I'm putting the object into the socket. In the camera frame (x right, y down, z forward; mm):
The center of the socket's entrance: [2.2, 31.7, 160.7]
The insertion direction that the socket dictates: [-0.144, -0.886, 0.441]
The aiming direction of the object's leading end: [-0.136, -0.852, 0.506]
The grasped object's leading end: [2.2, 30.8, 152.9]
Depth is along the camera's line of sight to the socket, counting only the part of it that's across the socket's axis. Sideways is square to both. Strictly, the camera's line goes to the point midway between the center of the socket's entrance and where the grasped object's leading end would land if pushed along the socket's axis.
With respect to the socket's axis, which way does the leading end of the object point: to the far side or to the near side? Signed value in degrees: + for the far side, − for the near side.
4

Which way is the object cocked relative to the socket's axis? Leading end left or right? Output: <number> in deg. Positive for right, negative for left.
0

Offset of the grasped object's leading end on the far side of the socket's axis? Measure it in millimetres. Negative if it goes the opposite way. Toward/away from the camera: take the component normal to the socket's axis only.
-7.4
